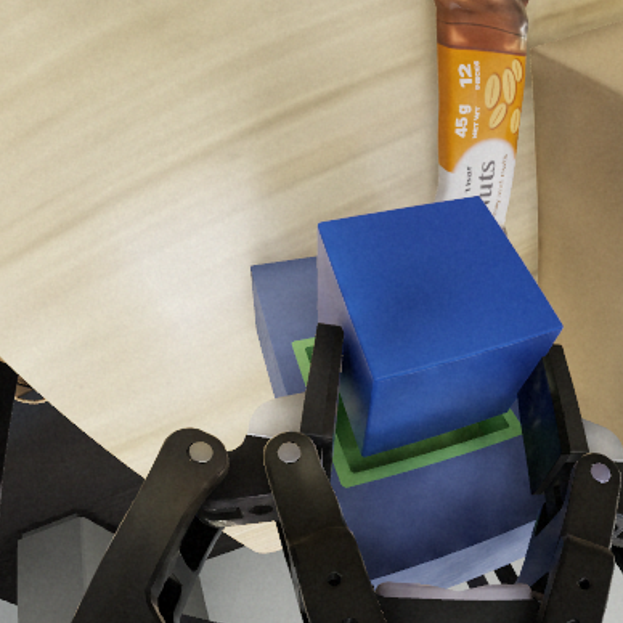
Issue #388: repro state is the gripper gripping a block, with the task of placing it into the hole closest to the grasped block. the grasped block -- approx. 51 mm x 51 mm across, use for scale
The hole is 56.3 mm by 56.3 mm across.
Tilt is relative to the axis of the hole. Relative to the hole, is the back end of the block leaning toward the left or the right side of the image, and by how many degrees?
Toward the right side, 3 degrees
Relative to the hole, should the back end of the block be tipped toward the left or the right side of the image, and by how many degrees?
Toward the left side, 3 degrees
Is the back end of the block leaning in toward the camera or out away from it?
toward
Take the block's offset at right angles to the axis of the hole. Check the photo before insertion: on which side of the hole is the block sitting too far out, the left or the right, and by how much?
The right, 1.5 mm
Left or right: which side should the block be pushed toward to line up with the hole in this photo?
left
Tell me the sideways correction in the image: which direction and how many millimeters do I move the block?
Left, 1.5 mm
